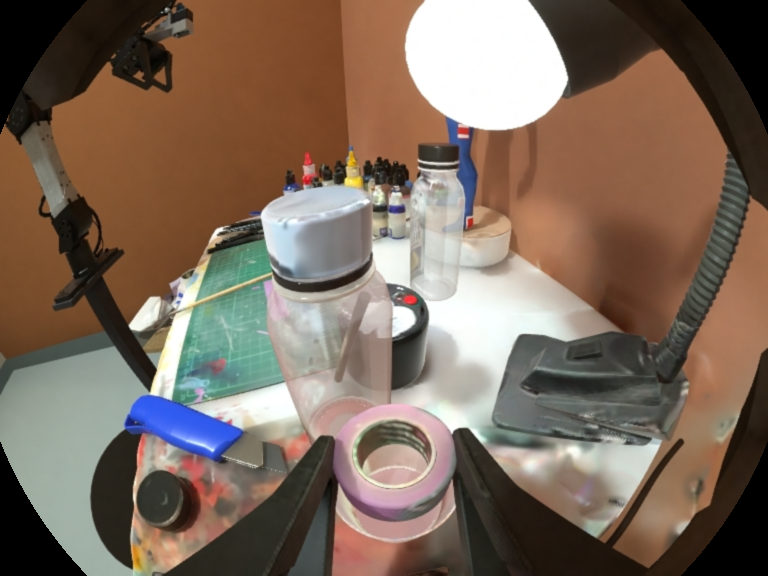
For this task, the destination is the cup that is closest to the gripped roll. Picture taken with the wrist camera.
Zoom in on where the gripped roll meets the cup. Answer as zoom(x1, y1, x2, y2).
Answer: zoom(260, 336, 500, 576)
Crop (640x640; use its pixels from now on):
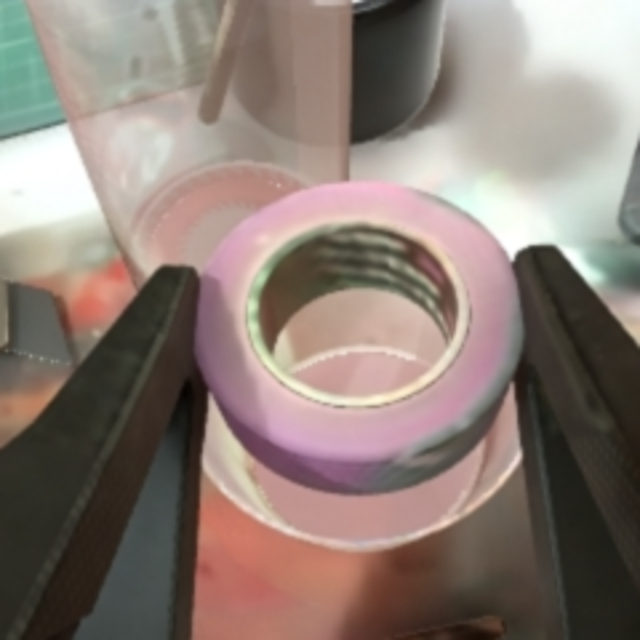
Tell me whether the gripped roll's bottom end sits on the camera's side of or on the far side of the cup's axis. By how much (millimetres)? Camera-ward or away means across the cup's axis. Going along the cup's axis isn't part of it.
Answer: Far side, 0.3 mm
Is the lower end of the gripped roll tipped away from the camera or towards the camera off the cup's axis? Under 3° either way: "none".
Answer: Towards
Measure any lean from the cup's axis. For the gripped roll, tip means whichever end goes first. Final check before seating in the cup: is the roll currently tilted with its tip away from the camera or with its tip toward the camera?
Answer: It is tilted with its tip 4.9° toward the camera.
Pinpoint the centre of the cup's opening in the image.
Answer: (360, 373)
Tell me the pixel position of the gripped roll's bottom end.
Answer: (360, 360)
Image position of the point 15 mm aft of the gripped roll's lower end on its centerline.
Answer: (358, 315)
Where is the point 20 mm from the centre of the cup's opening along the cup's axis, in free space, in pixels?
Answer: (358, 327)
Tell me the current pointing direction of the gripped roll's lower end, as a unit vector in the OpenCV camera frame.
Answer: [0.05, 0.87, 0.49]
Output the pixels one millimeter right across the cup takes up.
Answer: 6.7
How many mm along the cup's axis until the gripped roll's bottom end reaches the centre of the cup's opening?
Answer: 5.6 mm
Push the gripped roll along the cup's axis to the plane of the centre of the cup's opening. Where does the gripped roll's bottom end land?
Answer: (360, 371)
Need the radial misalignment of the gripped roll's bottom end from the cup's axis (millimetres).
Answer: 0.4 mm
